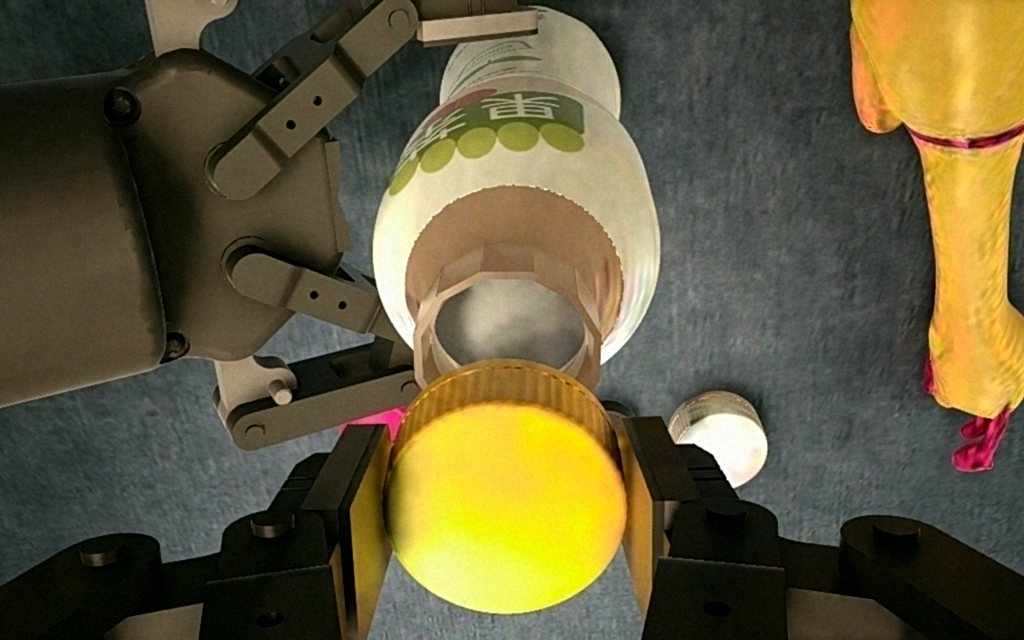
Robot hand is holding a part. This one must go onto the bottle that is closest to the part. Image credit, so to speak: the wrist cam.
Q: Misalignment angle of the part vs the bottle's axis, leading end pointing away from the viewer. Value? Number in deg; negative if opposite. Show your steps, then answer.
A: If it were straight, the part would be seen about 34° from end-on
It's seen about 29° from end-on
Its rear end leans 34 - 29 = 5° toward the viewer, so its leading end points away from the viewer
=> 5
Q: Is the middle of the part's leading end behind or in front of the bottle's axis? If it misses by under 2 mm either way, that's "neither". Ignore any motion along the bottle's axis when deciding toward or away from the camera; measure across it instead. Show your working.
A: Leading end at [506, 462], bottle at [507, 358]
Gap along the axis ≈ 9.9 mm
Pushed straight on, it lands at [507, 431]
Its miss has a component of 72.9 px away from the viewer
Scale that way ≈ 4.84 px/mm
Offset = 72.9 / 4.84 = 15.1 mm
=> behind
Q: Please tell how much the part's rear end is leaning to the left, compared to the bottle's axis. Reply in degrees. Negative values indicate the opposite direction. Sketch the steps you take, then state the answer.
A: Leading end at [506, 462]
10 mm back along its center line: [505, 492]
If it were straight, that would be at [504, 497]
The difference has a component of 0.3 px to the right
At about 6.14 px/mm, that's 0.3 / 6.14 = 0.0 mm
Its rear end leans asin(0.0 / 10) = 0° that way
=> 0
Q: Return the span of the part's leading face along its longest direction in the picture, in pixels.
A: 227 px
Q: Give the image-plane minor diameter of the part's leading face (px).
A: 200 px
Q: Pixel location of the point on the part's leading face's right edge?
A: [619, 466]
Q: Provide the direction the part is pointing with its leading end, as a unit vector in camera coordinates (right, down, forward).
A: [0.01, -0.35, 0.94]
